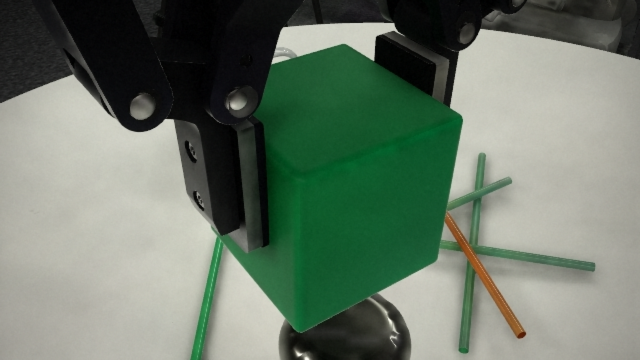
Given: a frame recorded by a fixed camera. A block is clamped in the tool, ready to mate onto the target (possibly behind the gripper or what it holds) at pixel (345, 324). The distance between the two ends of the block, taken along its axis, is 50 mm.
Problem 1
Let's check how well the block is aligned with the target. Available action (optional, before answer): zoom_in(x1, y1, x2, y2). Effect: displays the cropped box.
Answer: zoom_in(200, 10, 550, 360)
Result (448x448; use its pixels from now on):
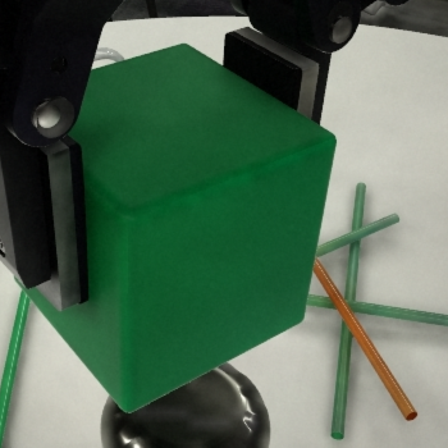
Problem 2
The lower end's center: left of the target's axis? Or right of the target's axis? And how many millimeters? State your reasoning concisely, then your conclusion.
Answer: Lower end at (155, 301), target at (185, 402)
Gap along the axis ≈ 26.3 mm
Pushed straight on, it lands at (156, 373)
Its miss has a component of 29.5 px left
Scale that way ≈ 4.0 px/mm
Offset = 29.5 / 4.0 = 7.4 mm
Final answer: left, 7.4 mm
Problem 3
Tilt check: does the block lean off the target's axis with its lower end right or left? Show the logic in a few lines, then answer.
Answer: Lower end at (155, 301)
50 mm back along its center line: (161, 114)
If it were straight, that would be at (153, 122)
The difference has a component of 7.2 px right
At about 5.13 px/mm, that's 7.2 / 5.13 = 1.4 mm
Its tail end leans asin(1.4 / 50) = 2° that way, so its lower end points left
Final answer: left
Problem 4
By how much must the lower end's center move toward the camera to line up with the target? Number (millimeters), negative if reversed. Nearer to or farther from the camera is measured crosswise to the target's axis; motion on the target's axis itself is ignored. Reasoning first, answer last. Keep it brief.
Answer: Lower end at (155, 301), target at (185, 402)
Gap along the axis ≈ 26.3 mm
Pushed straight on, it lands at (156, 373)
Its miss has a component of 28.7 px away from the camera
Scale that way ≈ 3.23 px/mm
Offset = 28.7 / 3.23 = 8.9 mm
Final answer: 8.9
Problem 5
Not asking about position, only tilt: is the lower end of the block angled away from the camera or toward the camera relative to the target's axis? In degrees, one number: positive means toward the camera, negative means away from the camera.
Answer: 3
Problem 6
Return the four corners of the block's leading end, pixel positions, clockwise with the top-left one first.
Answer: (11, 281), (177, 213), (306, 323), (126, 419)
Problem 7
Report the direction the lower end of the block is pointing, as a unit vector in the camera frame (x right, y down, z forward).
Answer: [-0.02, 0.80, 0.60]
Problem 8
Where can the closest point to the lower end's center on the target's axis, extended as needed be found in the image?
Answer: (187, 330)
